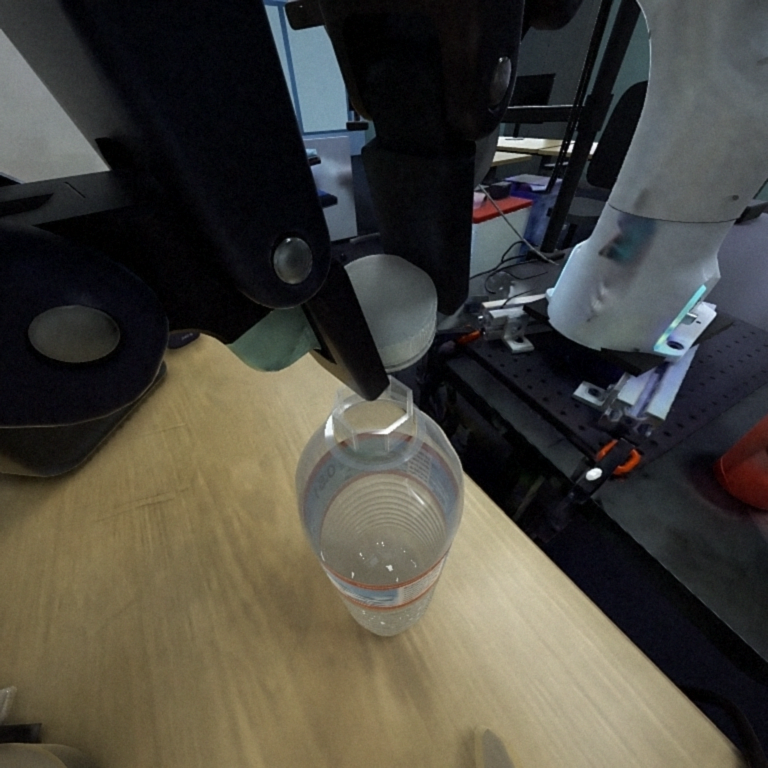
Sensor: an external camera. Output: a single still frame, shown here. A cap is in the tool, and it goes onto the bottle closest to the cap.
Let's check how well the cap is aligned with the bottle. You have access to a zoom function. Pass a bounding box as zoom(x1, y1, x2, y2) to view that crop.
zoom(310, 280, 540, 510)
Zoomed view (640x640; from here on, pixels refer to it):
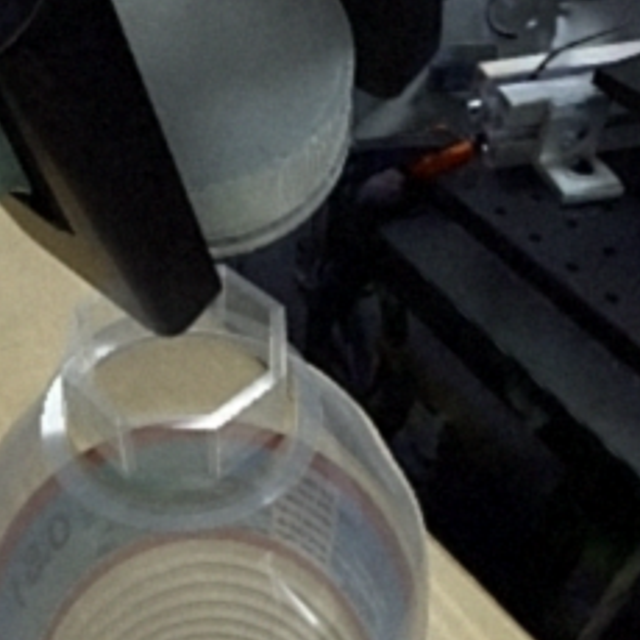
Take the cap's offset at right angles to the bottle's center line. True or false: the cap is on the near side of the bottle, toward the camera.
False
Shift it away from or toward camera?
Toward
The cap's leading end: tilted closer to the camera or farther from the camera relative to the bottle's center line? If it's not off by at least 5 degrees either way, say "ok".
farther
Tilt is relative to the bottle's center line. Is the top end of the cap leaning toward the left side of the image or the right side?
Left side
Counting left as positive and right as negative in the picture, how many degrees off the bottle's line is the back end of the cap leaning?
3°
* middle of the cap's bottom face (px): (202, 126)
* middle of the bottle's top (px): (175, 337)
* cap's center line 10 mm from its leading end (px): (194, 63)
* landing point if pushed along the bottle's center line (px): (206, 245)
